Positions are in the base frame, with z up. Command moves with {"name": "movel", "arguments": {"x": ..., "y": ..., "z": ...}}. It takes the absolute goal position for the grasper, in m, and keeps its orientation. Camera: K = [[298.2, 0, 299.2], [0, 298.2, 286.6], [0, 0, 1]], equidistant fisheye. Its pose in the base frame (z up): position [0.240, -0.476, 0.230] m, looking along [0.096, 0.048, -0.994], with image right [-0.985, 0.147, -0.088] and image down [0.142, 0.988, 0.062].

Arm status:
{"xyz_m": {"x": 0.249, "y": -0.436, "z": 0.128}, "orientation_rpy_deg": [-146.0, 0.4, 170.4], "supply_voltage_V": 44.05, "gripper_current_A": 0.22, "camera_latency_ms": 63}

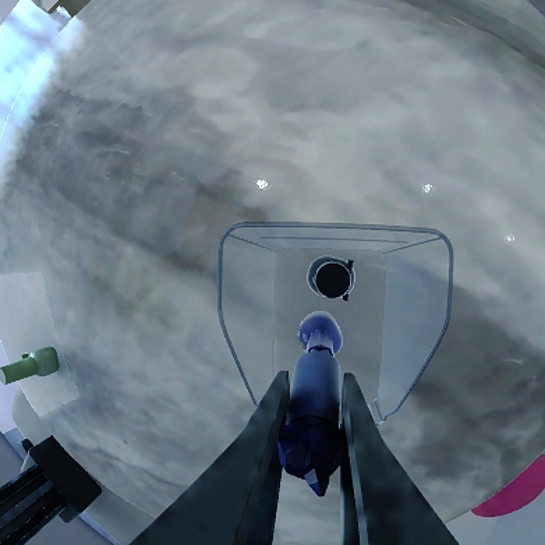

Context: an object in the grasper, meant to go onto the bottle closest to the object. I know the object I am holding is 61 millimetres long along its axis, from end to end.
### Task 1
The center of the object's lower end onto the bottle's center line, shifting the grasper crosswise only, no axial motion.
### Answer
{"name": "movel", "arguments": {"x": 0.249, "y": -0.433, "z": 0.128}}
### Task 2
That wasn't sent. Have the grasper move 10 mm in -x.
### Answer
{"name": "movel", "arguments": {"x": 0.239, "y": -0.436, "z": 0.128}}
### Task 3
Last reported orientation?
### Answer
[-146.0, 0.4, 170.4]
